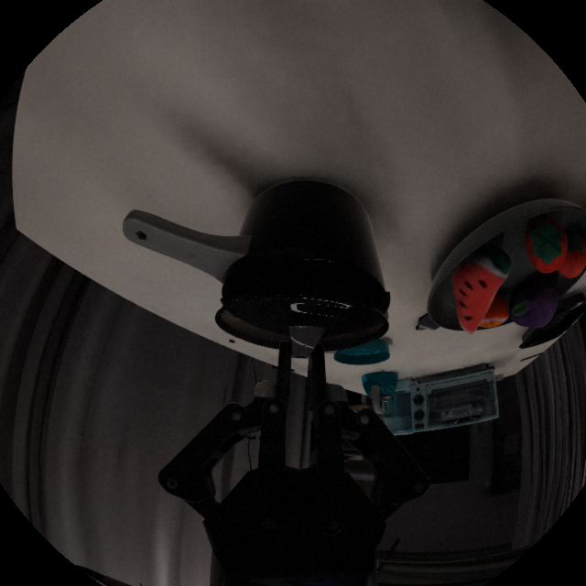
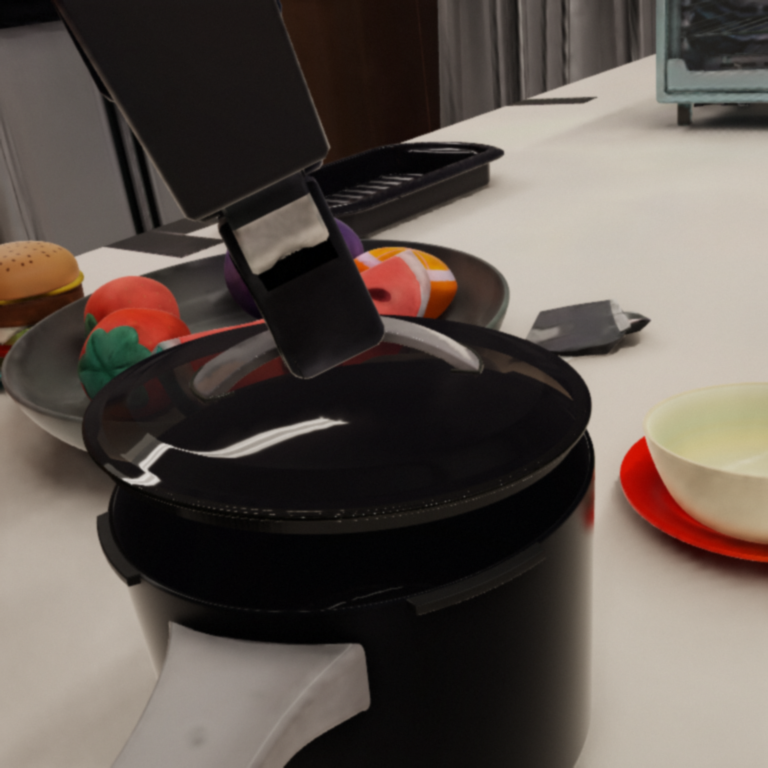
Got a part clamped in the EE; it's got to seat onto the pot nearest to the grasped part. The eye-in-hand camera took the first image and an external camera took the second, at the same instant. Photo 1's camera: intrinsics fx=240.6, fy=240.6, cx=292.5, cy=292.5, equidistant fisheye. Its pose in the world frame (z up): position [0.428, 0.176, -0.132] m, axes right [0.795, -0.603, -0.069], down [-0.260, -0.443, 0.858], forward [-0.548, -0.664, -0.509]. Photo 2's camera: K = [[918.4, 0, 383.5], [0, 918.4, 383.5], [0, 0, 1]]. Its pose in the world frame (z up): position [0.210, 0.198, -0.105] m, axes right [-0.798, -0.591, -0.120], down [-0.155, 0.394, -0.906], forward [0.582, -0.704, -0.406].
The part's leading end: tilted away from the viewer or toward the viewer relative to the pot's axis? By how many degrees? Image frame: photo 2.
2° toward
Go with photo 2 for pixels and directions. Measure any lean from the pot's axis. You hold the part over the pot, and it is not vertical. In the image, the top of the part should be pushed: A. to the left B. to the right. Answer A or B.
A
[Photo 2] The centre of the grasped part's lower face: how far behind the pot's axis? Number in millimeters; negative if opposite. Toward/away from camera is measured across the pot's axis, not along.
-0.6
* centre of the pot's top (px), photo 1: [303, 308]
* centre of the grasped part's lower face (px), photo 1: [301, 325]
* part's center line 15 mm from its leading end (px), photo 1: [300, 347]
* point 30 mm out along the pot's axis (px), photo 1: [301, 350]
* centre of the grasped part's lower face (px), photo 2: [339, 410]
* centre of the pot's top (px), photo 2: [348, 457]
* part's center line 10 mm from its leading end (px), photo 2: [337, 369]
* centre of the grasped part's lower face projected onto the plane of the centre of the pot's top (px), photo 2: [347, 458]
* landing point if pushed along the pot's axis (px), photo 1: [302, 308]
